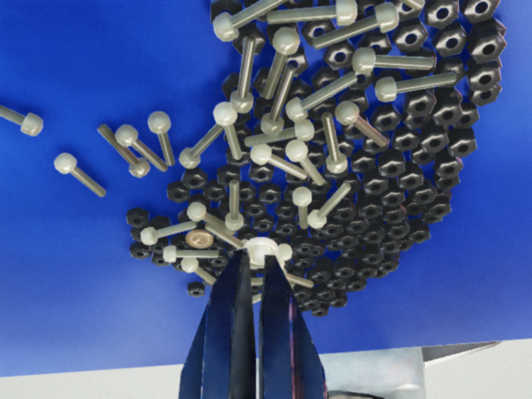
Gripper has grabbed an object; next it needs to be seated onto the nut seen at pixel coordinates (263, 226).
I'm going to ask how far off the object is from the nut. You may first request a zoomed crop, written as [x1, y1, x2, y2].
[200, 180, 300, 280]
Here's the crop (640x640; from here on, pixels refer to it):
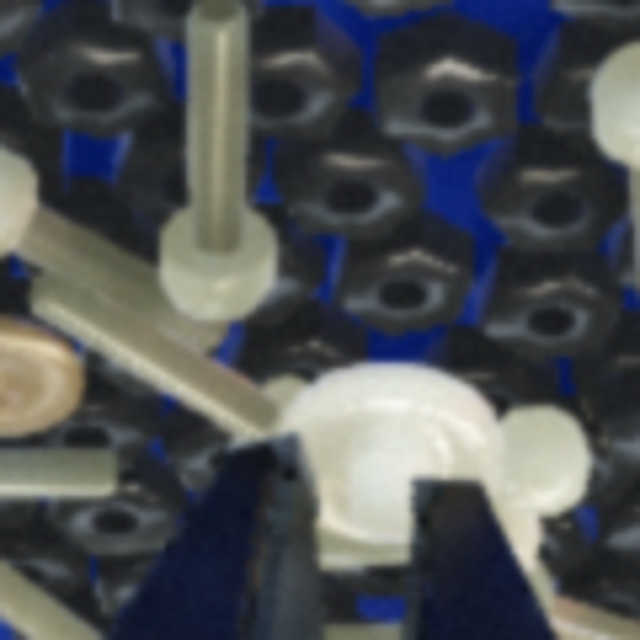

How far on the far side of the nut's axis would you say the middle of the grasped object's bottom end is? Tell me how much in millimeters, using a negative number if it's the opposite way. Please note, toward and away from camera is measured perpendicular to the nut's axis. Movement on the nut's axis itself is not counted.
-5.4

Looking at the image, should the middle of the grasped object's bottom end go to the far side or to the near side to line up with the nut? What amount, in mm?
5.4 mm to the far side
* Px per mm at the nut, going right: 18.0

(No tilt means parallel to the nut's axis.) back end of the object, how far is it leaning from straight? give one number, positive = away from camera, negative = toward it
-8°

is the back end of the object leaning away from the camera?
no
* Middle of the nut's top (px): [402, 295]
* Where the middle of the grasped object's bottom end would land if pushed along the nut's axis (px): [392, 233]
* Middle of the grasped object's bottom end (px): [390, 443]
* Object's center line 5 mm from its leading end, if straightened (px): [390, 524]
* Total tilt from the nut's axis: 8°
